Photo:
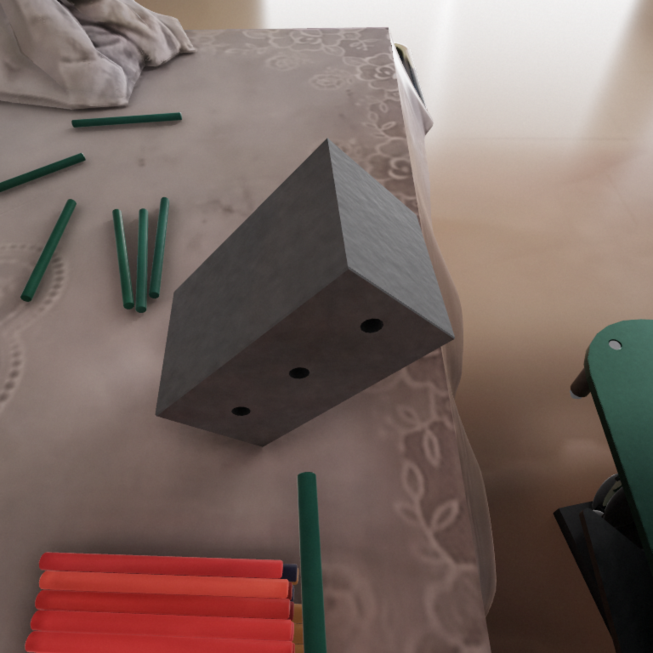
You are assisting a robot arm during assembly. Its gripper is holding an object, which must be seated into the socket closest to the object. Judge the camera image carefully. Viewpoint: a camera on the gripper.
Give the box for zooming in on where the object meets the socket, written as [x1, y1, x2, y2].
[140, 310, 430, 600]
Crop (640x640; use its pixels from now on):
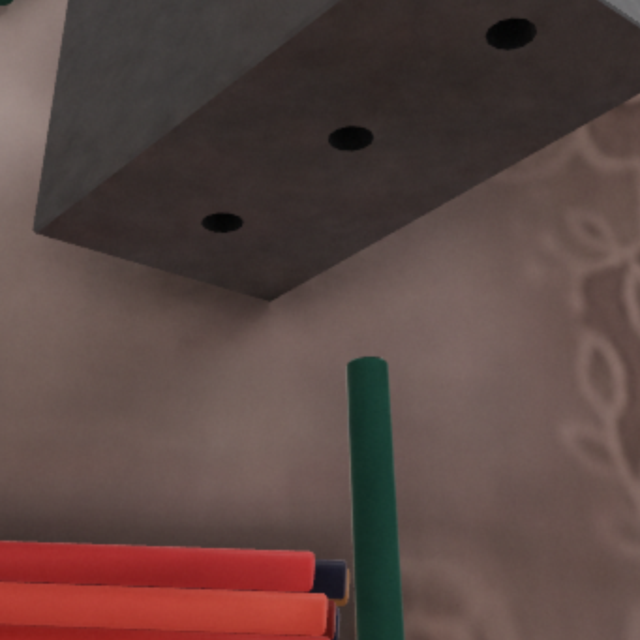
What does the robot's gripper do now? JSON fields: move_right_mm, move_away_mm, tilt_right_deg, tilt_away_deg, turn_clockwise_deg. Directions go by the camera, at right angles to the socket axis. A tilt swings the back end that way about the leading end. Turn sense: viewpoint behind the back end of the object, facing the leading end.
{"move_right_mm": -0.3, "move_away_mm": -0.2, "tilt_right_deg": 1, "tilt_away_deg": -5, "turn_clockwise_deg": 0}
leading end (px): (366, 361)
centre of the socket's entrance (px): (351, 138)
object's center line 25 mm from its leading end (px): (378, 599)
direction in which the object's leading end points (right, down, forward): [-0.07, -0.84, 0.54]
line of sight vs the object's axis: 74.3°
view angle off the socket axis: 57.6°
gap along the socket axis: 31.2 mm
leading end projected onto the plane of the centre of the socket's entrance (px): (353, 139)
